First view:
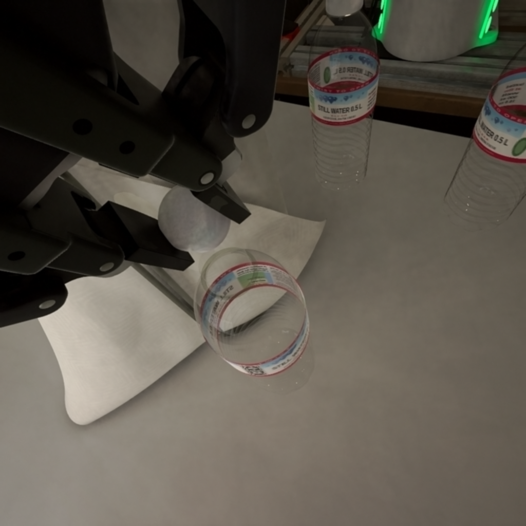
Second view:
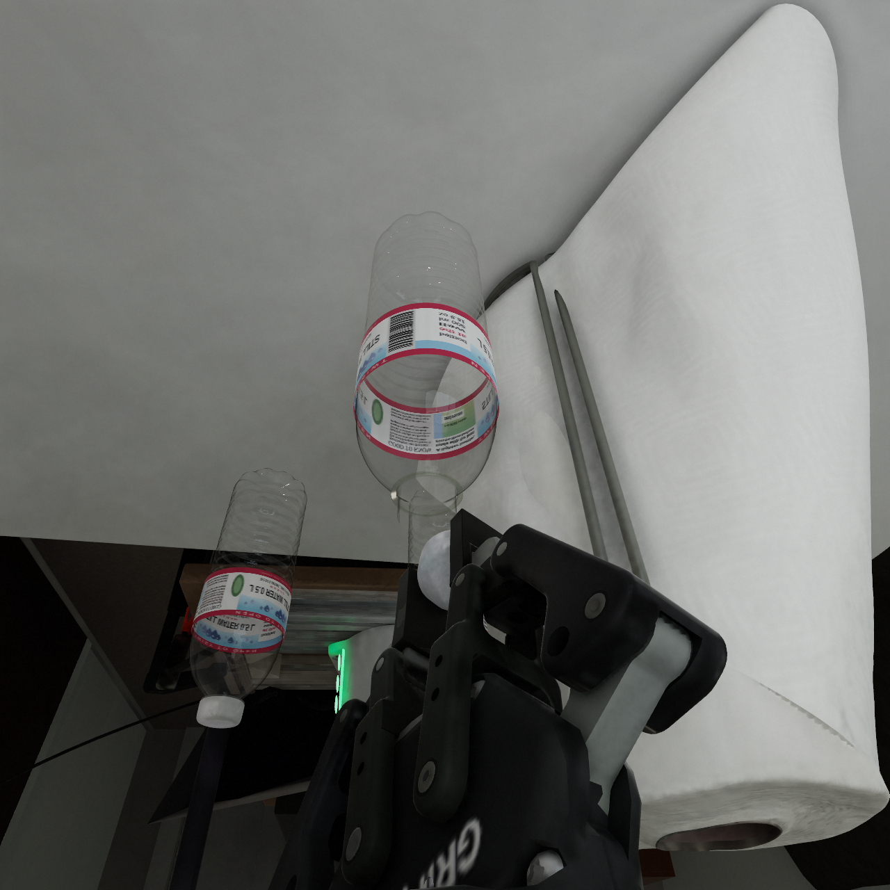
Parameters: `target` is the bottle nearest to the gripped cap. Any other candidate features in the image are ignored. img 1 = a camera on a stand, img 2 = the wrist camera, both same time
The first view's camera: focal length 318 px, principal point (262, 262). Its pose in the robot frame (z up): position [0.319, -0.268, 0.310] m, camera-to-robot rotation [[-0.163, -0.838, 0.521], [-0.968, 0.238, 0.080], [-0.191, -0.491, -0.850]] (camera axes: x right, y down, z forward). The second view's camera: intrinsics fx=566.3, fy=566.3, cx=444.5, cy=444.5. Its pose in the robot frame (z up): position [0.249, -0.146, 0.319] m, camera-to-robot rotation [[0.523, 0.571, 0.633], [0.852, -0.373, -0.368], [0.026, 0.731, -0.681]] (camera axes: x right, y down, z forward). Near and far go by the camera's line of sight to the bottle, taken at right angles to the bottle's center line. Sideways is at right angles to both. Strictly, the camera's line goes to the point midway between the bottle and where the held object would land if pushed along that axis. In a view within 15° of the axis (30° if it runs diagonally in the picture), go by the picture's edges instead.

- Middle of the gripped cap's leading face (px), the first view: (199, 219)
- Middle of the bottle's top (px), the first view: (222, 261)
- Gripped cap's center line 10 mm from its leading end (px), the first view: (189, 216)
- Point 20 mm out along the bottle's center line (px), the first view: (207, 235)
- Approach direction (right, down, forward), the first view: [0.19, 0.49, 0.85]
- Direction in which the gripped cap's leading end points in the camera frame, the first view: [0.23, 0.00, 0.97]
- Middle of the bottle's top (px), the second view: (427, 517)
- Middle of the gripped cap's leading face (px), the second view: (458, 563)
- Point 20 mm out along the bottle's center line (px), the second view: (427, 564)
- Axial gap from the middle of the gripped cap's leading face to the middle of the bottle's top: 13.8 mm
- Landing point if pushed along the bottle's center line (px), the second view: (456, 532)
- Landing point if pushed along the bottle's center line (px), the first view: (210, 237)
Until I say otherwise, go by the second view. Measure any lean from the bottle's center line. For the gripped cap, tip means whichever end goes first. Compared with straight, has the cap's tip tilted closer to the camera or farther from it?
Farther from the camera.
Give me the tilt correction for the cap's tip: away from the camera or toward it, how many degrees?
Toward the camera, 28.6°
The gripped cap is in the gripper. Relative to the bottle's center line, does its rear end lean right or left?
Left
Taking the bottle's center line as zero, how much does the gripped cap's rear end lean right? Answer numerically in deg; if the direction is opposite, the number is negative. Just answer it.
-6.9
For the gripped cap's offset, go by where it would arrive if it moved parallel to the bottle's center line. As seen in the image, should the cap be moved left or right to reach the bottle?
Left
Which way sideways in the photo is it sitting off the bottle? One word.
right
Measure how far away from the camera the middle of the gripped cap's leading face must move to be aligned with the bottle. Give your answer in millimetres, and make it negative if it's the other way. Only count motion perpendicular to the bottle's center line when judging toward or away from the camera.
-10.0
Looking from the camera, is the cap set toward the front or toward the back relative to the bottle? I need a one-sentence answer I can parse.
It is set toward the back.
